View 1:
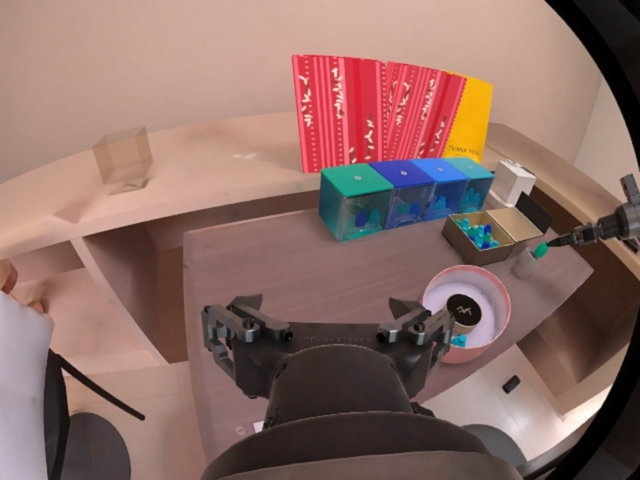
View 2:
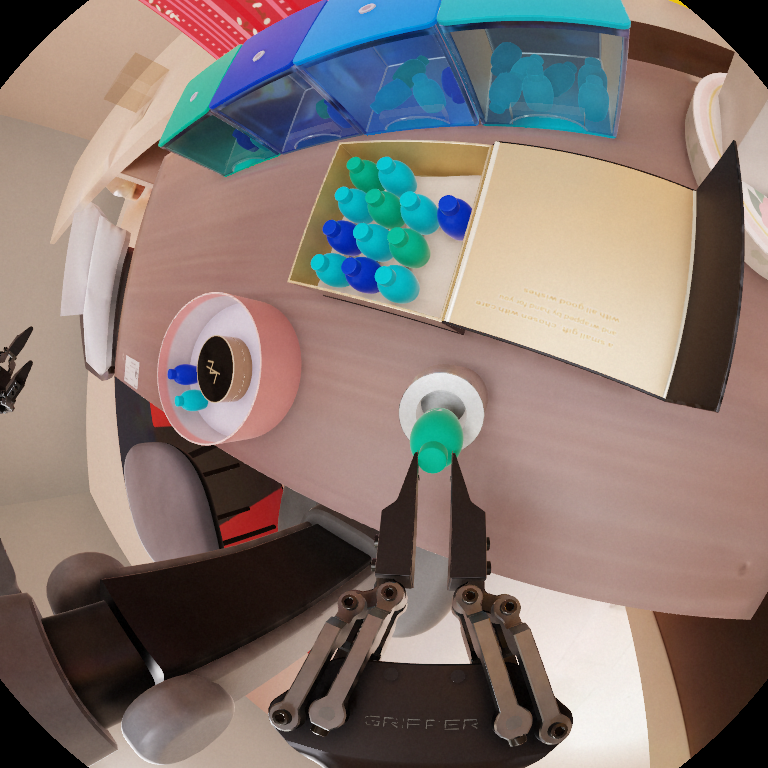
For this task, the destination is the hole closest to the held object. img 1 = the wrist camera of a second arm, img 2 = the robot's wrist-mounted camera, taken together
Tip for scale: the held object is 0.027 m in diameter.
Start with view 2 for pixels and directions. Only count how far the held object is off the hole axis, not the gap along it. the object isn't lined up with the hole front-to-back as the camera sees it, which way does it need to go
forward, toward the camera
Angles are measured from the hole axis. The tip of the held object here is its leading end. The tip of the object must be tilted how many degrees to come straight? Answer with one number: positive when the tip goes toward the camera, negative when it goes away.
-2°
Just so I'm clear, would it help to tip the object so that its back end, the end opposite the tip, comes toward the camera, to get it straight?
Yes
